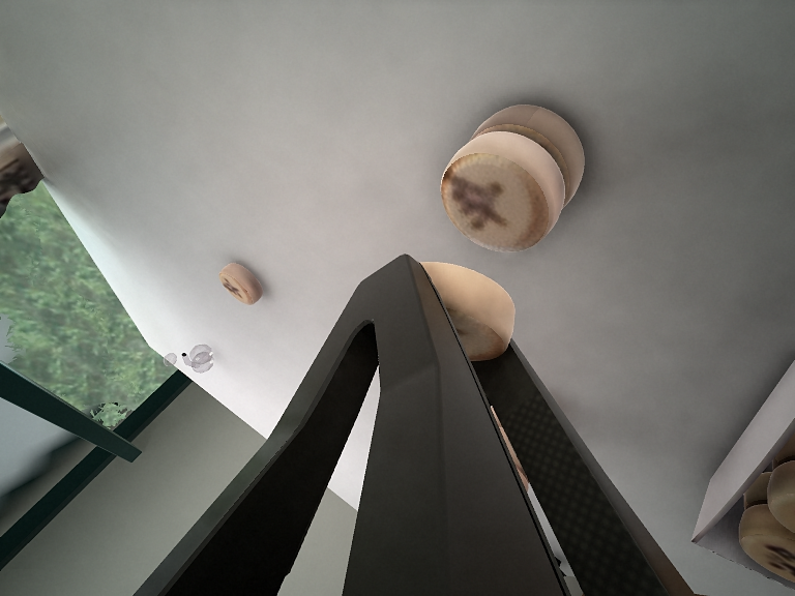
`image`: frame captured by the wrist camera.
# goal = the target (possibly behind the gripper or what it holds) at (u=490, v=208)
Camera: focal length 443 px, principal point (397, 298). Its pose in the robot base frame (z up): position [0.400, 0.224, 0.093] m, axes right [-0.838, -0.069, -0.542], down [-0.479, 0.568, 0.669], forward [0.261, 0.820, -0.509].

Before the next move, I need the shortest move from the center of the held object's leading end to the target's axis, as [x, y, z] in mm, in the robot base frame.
[2.6, -8.2, 0.0]

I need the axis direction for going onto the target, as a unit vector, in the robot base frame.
[0.00, 0.00, -1.00]

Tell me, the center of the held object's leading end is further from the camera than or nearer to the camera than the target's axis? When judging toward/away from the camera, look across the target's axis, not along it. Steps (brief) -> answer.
Leading end at (452, 294), target at (490, 208)
Gap along the axis ≈ 18.9 mm
Pushed straight on, it lands at (492, 239)
Its miss has a component of 24.3 px further from the camera
Scale that way ≈ 3.29 px/mm
Offset = 24.3 / 3.29 = 7.4 mm
Answer: further

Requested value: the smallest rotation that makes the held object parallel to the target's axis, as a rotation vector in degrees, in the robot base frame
[9, 16, 0]

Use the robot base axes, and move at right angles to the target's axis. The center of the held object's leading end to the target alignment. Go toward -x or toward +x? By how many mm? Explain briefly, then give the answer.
Move to the right ≈ -4.4 mm, along [-0.97, 0.22, 0.00]
Move further from the camera ≈ -7.4 mm, along [0.22, 0.97, 0.00]
x: -4.4 × -0.97 + -7.4 × 0.22 = 2.6 mm
Answer: 2.6 mm +x

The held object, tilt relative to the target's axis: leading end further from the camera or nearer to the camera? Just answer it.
nearer

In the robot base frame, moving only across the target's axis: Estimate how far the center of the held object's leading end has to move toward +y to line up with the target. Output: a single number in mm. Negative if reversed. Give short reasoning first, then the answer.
Move to the right ≈ -4.4 mm, along [-0.97, 0.22, 0.00]
Move further from the camera ≈ -7.4 mm, along [0.22, 0.97, 0.00]
y: -4.4 × 0.22 + -7.4 × 0.97 = -8.1 mm
Answer: -8.1

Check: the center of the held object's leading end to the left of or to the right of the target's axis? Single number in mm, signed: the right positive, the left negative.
+4.4

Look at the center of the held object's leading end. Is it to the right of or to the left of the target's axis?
right

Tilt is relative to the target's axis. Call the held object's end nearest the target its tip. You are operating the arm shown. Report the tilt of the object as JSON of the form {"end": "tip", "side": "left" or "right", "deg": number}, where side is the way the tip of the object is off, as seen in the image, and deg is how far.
{"end": "tip", "side": "left", "deg": 17}

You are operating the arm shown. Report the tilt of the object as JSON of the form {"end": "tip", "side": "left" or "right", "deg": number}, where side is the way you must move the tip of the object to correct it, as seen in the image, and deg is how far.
{"end": "tip", "side": "right", "deg": 17}

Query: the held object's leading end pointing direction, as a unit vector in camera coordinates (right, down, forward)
[0.30, -0.86, 0.42]

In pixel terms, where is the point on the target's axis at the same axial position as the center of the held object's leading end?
(447, 263)
